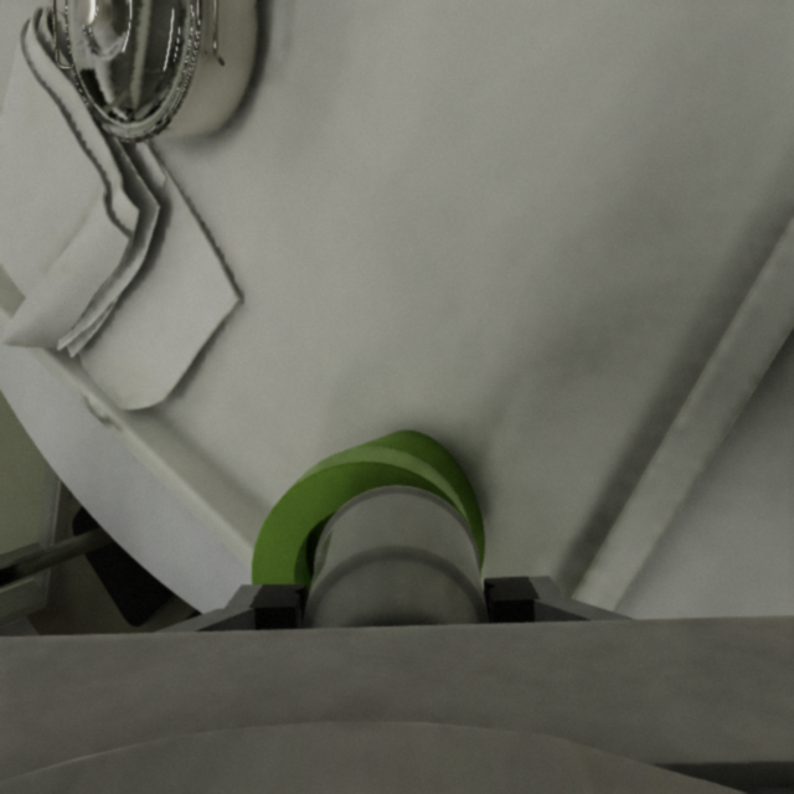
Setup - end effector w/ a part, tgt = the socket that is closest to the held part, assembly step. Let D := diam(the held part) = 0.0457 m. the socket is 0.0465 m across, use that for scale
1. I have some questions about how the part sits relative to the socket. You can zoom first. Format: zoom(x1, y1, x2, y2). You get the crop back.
zoom(270, 340, 690, 760)
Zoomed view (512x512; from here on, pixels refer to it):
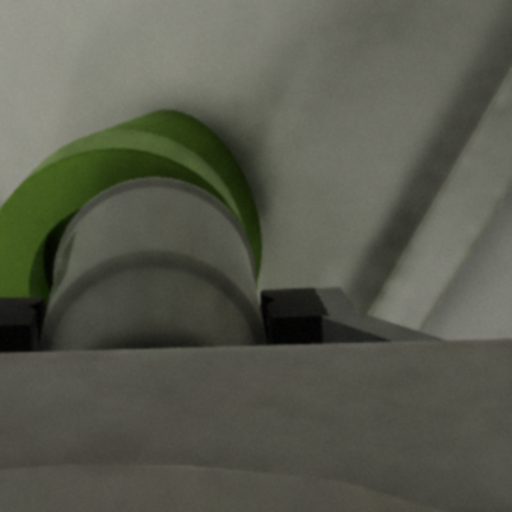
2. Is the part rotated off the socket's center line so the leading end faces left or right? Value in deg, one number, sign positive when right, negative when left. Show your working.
Leading end at (154, 275)
30 mm back along its center line: (153, 322)
If it were straight, that would be at (151, 324)
The difference has a component of 2.1 px right
At about 5.22 px/mm, that's 2.1 / 5.22 = 0.4 mm
Its rear end leans asin(0.4 / 30) = 1° that way, so its leading end points left
Answer: -1
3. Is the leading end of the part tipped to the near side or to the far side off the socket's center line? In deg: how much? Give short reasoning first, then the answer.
If it were straight, the part would be seen about 18° from end-on
It's seen about 17° from end-on
Its rear end leans 18 - 17 = 1° to the near side, so its leading end points to the far side
Answer: 1° to the far side
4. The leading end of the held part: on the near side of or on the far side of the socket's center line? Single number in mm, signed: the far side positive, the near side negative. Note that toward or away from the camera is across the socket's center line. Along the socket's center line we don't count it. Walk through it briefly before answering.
Leading end at (154, 275), socket at (116, 287)
Gap along the axis ≈ 29.5 mm
Pushed straight in, it lands at (156, 241)
Its miss has a component of 51.9 px to the near side
Scale that way ≈ 3.7 px/mm
Offset = 51.9 / 3.7 = 14.0 mm
Answer: -14.0
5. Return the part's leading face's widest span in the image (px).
200
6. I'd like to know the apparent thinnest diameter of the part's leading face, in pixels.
196
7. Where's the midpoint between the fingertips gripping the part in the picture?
(153, 329)
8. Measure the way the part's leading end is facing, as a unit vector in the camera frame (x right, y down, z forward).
[0.01, -0.05, 1.00]
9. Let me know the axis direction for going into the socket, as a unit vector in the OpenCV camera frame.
[0.02, -0.06, 1.00]
